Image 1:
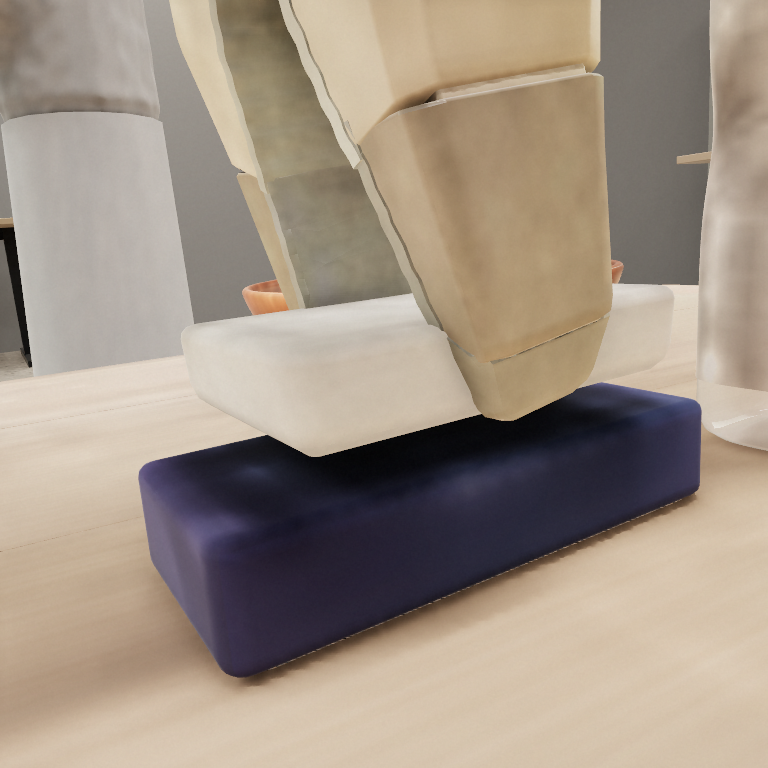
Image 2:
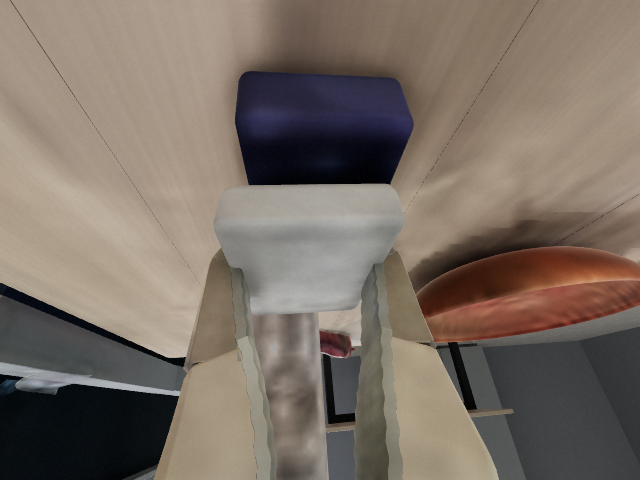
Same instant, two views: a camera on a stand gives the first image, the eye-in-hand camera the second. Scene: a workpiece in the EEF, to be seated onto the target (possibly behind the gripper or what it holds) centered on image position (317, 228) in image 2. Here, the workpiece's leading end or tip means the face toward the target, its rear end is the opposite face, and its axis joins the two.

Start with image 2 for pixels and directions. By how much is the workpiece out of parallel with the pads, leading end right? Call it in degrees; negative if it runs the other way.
-2
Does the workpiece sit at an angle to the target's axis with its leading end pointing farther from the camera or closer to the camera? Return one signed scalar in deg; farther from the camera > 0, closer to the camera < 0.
1
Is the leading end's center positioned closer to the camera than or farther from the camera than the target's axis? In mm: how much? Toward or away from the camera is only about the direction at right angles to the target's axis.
Closer, 5.0 mm
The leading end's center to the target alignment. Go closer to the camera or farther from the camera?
Farther
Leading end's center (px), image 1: (432, 390)
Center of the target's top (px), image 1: (435, 428)
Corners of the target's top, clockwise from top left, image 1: (128, 463), (543, 369), (710, 397), (214, 548)
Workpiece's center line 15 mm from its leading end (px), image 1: (427, 326)
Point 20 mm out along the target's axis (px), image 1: (430, 348)
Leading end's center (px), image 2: (307, 244)
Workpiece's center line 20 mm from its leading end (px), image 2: (310, 282)
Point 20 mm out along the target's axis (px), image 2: (320, 263)
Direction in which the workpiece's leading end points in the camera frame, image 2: [-0.08, -0.86, 0.50]
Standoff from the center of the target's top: 11.3 mm
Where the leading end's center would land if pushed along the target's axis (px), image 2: (306, 224)
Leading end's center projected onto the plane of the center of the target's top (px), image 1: (435, 437)
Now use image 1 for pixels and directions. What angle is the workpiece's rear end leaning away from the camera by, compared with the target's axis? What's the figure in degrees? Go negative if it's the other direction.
0
